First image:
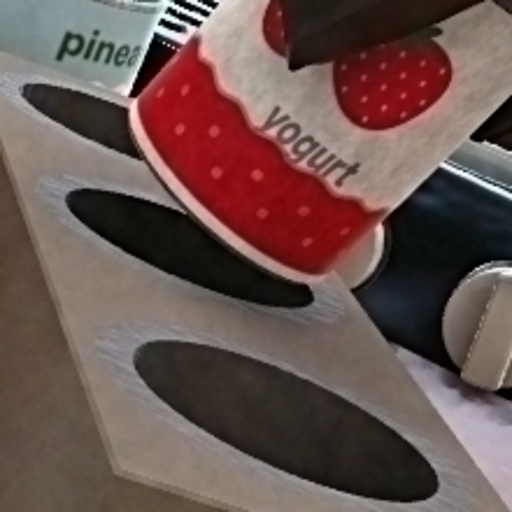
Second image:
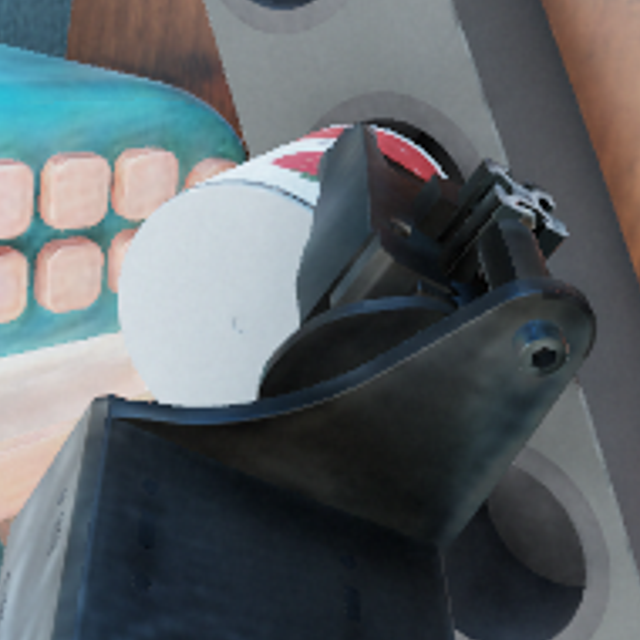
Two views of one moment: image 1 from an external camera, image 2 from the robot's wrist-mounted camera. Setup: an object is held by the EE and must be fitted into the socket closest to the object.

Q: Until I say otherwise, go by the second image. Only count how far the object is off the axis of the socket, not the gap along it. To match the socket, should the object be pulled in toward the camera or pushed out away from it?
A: Pushed out
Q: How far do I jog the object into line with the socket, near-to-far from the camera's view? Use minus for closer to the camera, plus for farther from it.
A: +2.0 mm
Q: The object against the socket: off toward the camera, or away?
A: toward the camera
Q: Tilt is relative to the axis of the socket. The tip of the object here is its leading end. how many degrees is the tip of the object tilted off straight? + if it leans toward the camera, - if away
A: -18°
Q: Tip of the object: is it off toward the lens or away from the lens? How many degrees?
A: Away from the lens, 18°
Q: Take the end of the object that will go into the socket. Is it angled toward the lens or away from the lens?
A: Away from the lens
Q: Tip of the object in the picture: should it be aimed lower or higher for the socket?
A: lower
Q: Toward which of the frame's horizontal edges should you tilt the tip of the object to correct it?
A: Toward the bottom edge
